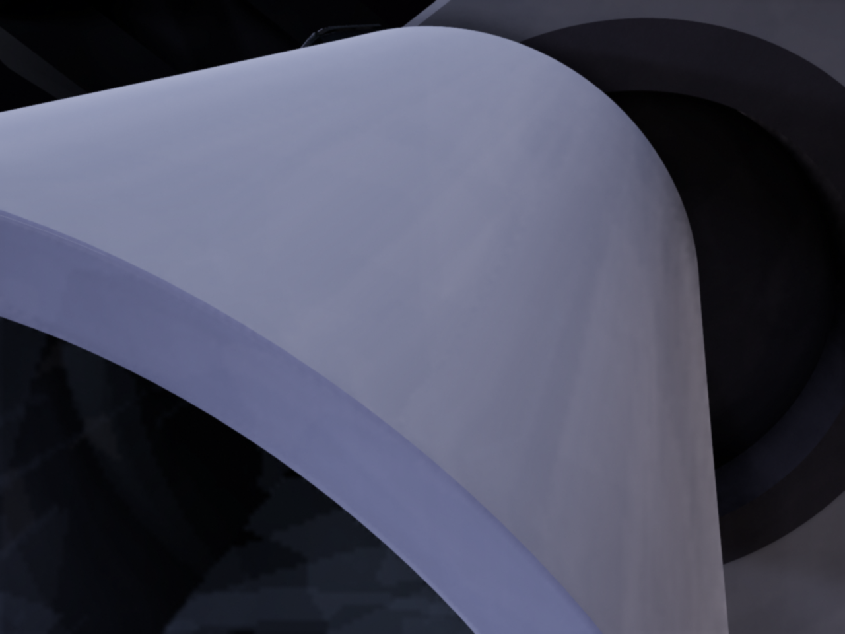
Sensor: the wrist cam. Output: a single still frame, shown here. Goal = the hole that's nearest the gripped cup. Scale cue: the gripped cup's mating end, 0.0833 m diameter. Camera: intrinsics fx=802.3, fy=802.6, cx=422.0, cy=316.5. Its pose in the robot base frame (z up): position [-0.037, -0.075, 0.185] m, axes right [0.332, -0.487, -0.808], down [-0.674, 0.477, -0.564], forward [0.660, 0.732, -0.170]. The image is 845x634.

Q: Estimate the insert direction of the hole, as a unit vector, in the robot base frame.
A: [0.88, 0.47, 0.00]
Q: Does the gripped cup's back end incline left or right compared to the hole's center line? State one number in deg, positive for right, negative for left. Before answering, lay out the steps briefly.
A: Leading end at (432, 294)
50 mm back along its center line: (309, 459)
If it were straight, that would be at (406, 456)
The difference has a component of 98.4 px left
At about 9.01 px/mm, that's 98.4 / 9.01 = 10.9 mm
Its back end leans asin(10.9 / 50) = 13° that way, so its leading end points right
=> -13
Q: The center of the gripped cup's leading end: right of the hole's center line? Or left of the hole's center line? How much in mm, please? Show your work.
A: Leading end at (432, 294), hole at (615, 341)
Gap along the axis ≈ 10.7 mm
Pushed straight in, it lands at (435, 273)
Its miss has a component of 168.0 px left
Scale that way ≈ 5.64 px/mm
Offset = 168.0 / 5.64 = 29.8 mm
=> left, 29.8 mm
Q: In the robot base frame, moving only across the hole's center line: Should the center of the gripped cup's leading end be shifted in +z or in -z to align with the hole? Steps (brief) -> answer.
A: Move right ≈ 29.8 mm, along [0.34, -0.64, -0.69]
Move away from the camera ≈ 18.0 mm, along [-0.32, 0.61, -0.73]
z: 29.8 × -0.69 + 18.0 × -0.73 = -33.7 mm
=> -z
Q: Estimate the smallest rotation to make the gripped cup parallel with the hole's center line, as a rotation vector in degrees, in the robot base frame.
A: [4, -8, 9]
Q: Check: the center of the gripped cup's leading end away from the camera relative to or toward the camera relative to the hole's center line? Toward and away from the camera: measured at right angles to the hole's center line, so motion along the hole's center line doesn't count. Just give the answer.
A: toward
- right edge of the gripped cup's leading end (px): (698, 273)
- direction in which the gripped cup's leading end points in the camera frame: [0.28, -0.39, 0.88]
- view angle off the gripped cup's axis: 27°
